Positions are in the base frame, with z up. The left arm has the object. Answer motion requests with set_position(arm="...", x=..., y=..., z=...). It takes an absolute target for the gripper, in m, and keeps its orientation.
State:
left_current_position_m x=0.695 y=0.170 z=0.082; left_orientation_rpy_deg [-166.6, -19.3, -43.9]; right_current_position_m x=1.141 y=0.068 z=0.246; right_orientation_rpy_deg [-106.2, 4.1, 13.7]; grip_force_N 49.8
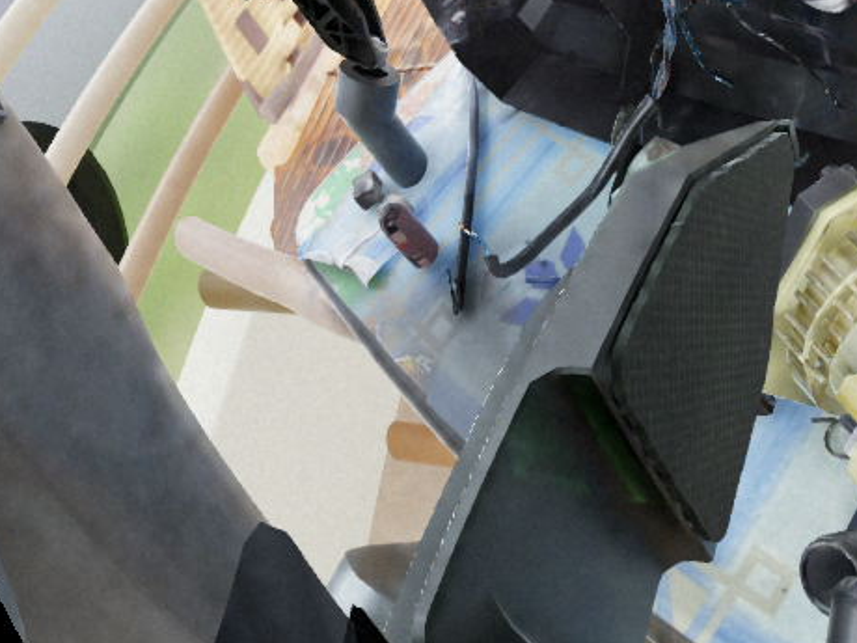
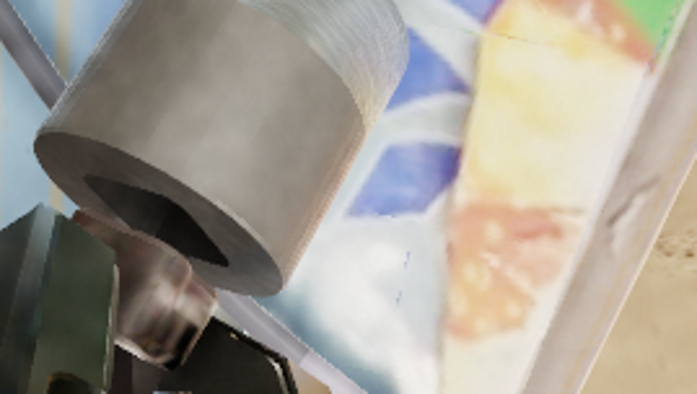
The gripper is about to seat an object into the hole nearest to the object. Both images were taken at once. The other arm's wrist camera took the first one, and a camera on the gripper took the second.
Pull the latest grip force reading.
49.8 N
